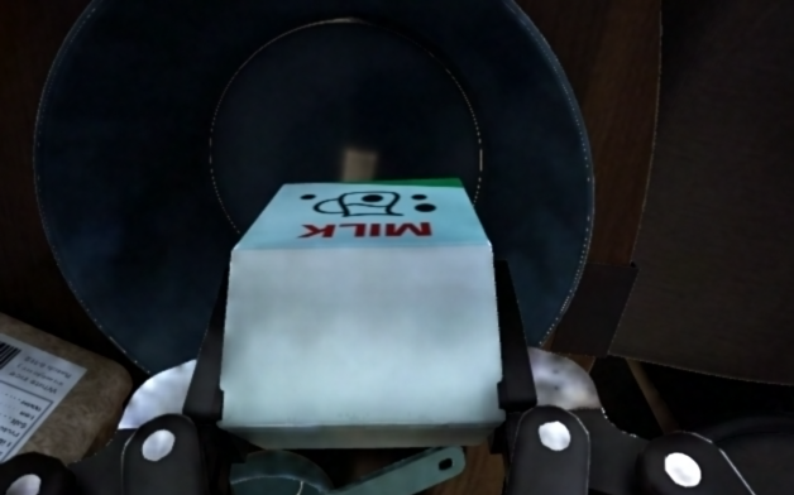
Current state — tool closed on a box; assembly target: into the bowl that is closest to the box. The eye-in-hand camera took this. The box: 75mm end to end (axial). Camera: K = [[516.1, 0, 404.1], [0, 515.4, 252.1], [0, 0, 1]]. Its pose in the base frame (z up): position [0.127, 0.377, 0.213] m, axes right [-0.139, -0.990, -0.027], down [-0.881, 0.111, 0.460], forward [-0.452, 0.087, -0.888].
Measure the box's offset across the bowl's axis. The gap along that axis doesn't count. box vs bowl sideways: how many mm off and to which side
20 mm, right
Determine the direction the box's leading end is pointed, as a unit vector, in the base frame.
[-0.08, 0.05, -1.00]
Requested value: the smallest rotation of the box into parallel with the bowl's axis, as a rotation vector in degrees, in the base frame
[-3, -5, 0]
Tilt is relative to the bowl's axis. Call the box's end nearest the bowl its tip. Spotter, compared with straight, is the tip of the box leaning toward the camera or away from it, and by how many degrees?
Away from the camera, 5°
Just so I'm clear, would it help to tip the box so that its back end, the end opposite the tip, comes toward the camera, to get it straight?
No
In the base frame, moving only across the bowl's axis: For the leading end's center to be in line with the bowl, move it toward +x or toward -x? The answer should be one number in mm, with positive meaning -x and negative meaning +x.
-7
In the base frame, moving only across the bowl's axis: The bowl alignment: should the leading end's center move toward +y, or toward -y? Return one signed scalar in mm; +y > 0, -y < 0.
18
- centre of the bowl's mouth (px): (316, 237)
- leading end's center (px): (375, 258)
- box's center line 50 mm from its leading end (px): (366, 346)
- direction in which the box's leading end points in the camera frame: [-0.01, -0.38, 0.92]
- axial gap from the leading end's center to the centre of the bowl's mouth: 5 mm
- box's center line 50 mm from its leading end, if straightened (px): (358, 363)
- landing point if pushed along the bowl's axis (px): (376, 251)
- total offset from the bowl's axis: 20 mm
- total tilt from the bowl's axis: 6 deg
